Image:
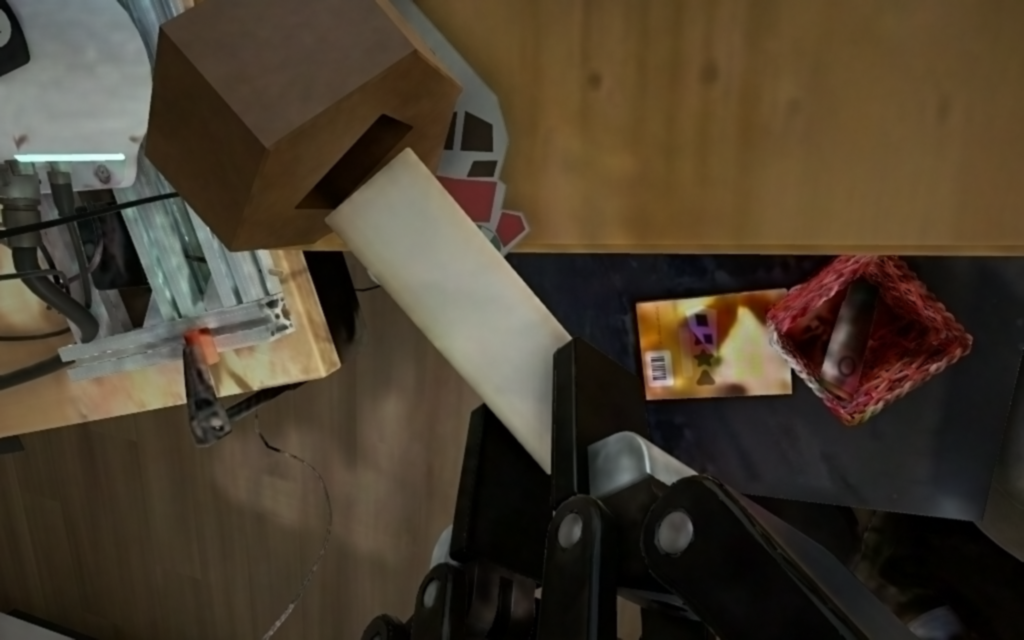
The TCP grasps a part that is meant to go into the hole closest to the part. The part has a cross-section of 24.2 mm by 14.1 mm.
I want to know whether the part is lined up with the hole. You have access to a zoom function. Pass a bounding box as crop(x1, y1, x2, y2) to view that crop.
crop(220, 60, 660, 500)
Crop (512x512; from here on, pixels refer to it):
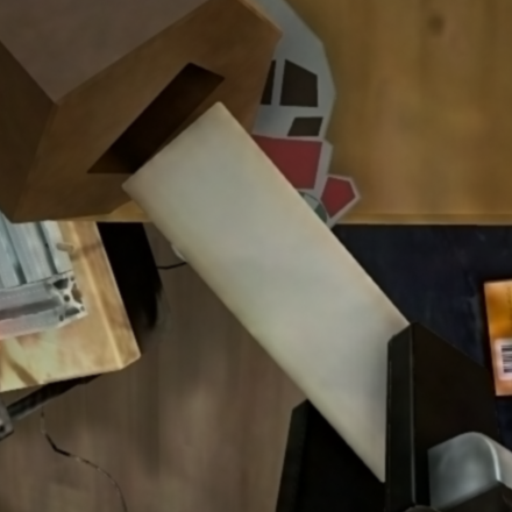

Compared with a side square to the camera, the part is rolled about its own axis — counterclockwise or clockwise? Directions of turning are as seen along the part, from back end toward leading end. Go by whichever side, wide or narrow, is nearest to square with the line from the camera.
Counterclockwise

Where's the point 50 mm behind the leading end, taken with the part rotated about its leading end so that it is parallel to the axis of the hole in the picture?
[345, 342]

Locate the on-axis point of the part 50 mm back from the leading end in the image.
[344, 341]

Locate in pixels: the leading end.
[177, 149]

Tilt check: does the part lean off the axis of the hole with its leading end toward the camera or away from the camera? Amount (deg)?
Toward, 3°

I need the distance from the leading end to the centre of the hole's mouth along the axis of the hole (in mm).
5.8 mm

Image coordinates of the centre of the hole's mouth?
[158, 123]

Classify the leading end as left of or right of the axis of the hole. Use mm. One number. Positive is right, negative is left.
-0.5

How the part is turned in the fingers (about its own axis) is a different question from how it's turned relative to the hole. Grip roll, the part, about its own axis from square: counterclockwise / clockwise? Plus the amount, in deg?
Clockwise, 33°

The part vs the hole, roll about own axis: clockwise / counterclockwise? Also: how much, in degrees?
Clockwise, 14°

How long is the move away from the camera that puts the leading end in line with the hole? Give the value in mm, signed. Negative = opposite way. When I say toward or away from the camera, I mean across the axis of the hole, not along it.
-0.5

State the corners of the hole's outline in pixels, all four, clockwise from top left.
[189, 61], [226, 77], [133, 173], [84, 173]
